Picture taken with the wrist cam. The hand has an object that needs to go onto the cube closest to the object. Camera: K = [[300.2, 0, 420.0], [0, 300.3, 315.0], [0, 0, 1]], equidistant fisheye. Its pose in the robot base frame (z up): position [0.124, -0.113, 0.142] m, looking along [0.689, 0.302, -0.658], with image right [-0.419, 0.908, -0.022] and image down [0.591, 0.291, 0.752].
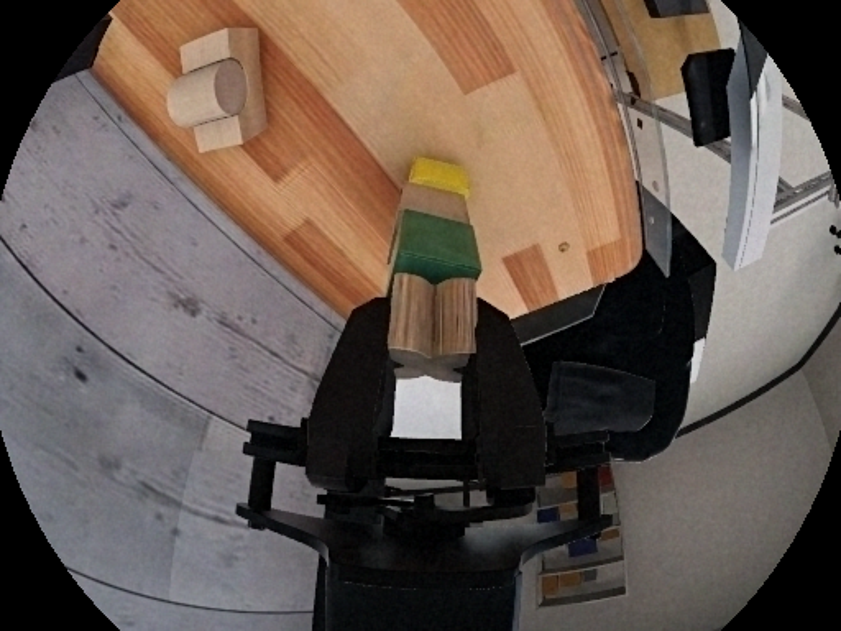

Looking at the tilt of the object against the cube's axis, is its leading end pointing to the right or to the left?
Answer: Right
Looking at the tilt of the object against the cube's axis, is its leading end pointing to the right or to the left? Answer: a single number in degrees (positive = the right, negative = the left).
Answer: +2
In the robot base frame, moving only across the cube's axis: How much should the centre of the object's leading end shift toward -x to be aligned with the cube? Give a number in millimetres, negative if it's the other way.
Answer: -3.1
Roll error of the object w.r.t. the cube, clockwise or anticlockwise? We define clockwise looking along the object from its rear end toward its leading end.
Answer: Anticlockwise
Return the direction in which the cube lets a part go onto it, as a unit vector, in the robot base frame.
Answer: [0.00, 0.00, -1.00]
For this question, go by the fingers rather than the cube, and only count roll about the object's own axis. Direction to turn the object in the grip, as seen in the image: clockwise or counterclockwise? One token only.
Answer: counterclockwise
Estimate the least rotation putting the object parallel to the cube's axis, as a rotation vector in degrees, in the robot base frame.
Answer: [2, -10, 0]
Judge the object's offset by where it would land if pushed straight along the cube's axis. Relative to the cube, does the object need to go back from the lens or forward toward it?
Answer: Back from the lens, 3.1 mm.
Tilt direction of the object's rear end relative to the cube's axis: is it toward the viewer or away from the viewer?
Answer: Away
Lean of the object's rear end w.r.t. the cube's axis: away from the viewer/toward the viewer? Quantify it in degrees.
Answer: 10° away
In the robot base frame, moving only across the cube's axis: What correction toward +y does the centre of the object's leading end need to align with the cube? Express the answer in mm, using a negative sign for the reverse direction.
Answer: +0.9
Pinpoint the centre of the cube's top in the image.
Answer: [430, 292]
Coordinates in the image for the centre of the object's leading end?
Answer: [431, 297]
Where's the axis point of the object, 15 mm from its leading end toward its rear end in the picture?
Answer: [430, 338]
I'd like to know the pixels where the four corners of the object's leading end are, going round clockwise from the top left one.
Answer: [393, 271], [476, 277], [462, 319], [394, 314]
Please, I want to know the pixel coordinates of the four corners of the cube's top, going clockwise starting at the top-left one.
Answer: [397, 250], [484, 270], [455, 324], [382, 311]
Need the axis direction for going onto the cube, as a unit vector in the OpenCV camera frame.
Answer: [0.02, -0.75, 0.66]
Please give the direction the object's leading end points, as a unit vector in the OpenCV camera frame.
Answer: [0.06, -0.85, 0.52]
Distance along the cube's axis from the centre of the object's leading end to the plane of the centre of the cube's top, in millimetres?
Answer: 5.8 mm
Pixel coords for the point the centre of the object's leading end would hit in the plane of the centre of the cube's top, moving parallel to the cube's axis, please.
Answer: [431, 285]
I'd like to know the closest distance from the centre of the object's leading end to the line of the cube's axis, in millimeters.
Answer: 3.2
